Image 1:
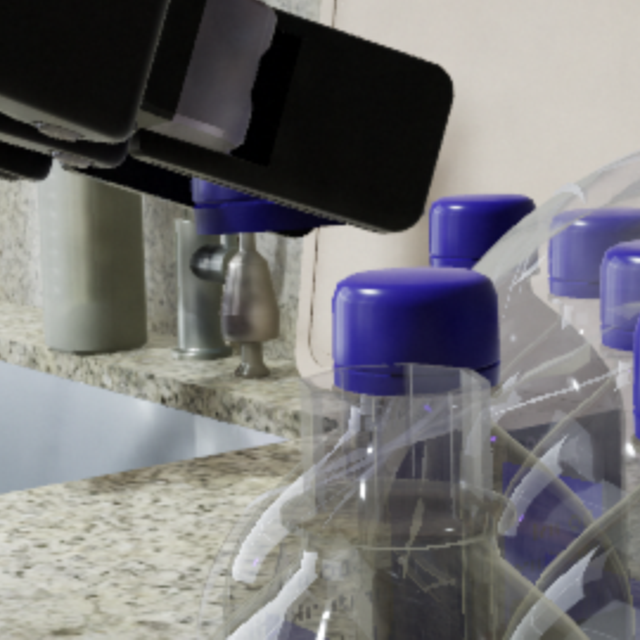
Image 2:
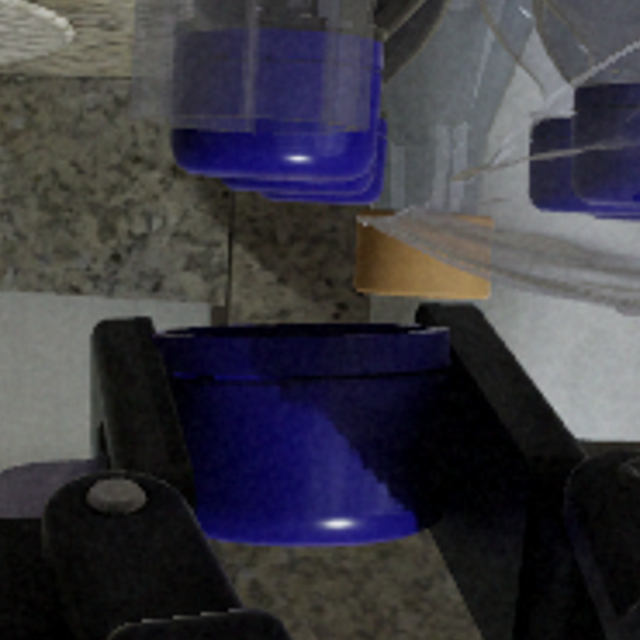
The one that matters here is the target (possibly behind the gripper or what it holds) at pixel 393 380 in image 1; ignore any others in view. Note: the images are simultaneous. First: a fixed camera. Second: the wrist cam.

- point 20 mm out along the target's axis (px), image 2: [237, 309]
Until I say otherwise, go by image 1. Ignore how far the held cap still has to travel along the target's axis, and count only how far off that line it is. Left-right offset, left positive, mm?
10 mm
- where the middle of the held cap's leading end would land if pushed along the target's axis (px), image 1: [315, 381]
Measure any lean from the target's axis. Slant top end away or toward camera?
toward
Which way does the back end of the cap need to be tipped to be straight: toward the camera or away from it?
The back end needs to be tipped toward the camera.
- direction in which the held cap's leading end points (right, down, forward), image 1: [0.09, 0.99, 0.05]
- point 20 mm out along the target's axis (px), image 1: [388, 231]
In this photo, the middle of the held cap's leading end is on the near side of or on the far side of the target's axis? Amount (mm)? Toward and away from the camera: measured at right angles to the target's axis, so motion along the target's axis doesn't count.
far side, 1 mm
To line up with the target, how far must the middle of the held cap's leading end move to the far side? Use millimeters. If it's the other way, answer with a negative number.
-1
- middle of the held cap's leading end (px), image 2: [295, 330]
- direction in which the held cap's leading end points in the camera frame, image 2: [-0.02, -1.00, 0.01]
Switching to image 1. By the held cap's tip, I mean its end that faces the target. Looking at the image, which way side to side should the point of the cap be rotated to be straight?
Left
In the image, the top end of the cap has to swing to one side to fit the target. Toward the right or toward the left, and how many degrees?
Toward the right, 3°
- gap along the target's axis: 21 mm
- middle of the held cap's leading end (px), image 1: [310, 223]
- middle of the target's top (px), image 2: [247, 124]
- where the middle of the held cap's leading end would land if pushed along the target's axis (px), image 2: [306, 121]
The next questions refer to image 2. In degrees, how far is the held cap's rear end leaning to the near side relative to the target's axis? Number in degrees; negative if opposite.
1
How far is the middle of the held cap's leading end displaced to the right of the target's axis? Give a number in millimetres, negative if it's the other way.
6
